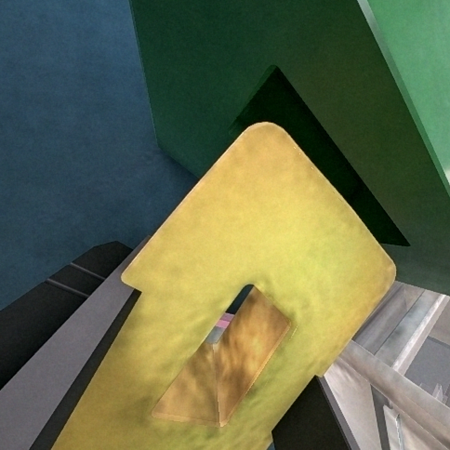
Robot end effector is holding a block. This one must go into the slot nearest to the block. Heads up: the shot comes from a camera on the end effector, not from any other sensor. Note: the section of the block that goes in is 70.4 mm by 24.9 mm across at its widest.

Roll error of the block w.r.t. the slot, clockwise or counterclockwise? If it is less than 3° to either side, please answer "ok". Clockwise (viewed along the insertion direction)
ok

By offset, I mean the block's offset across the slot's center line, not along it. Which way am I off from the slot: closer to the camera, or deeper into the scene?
Deeper into the scene.

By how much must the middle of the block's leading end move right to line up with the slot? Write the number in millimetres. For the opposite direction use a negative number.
-1.4

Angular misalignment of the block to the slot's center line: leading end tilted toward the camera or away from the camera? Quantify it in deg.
toward, 9.7°
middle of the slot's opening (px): [319, 189]
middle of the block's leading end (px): [318, 201]
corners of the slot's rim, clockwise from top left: [272, 59], [412, 247], [336, 237], [226, 131]
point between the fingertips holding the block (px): [220, 307]
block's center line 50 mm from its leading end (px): [228, 316]
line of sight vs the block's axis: 68.8°
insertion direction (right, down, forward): [0.51, -0.82, 0.25]
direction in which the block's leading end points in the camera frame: [0.62, -0.79, 0.02]
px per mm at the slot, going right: 3.2
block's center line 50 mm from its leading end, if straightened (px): [246, 355]
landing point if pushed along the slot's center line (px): [321, 193]
